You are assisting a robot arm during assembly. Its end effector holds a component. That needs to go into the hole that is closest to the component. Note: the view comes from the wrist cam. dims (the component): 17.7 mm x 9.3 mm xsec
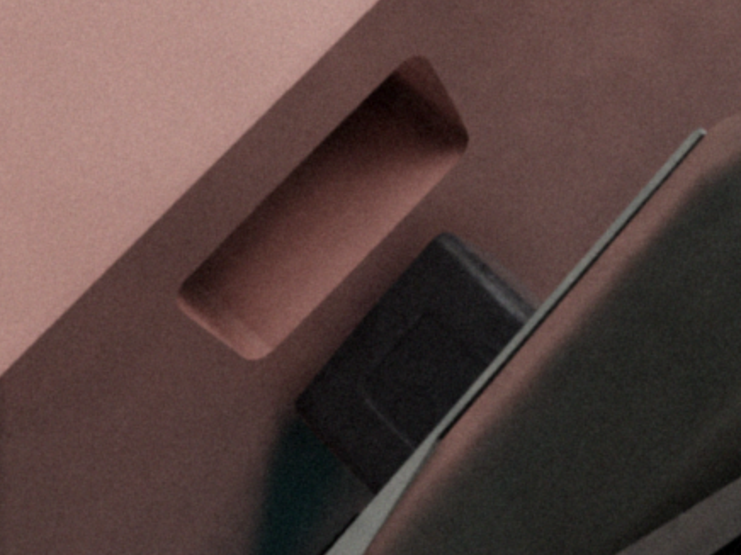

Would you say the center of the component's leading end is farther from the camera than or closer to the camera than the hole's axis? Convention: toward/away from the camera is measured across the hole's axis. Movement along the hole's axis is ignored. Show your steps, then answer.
Leading end at (391, 325), hole at (333, 214)
Gap along the axis ≈ 1.4 mm
Pushed straight in, it lands at (378, 313)
Its miss has a component of 100.7 px farther from the camera
Scale that way ≈ 7.23 px/mm
Offset = 100.7 / 7.23 = 13.9 mm
Answer: Farther
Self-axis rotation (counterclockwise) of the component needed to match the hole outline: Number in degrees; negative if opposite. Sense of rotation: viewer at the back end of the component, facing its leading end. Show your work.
Across its leading end, its midline runs from (316, 413) to (467, 236)
Matched to the hole, that would run from (302, 407) to (478, 245)
So it's rolled about 14° counterclockwise
Answer: -14
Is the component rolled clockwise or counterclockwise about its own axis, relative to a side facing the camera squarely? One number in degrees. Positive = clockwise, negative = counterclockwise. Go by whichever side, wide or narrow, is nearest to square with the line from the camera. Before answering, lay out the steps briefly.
Across its leading end, its midline runs from (316, 413) to (467, 236)
Square to the camera, that would run from (303, 407) to (478, 244)
So it's rolled about 13° counterclockwise
Answer: -13
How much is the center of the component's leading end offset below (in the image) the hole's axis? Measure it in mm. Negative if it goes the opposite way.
3.1
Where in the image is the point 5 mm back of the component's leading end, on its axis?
(436, 370)
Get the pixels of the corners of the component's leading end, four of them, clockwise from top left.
(438, 222), (495, 249), (348, 420), (281, 406)
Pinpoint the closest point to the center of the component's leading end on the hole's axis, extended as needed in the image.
(347, 227)
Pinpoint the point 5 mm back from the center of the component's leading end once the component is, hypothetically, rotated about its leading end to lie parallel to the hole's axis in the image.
(438, 368)
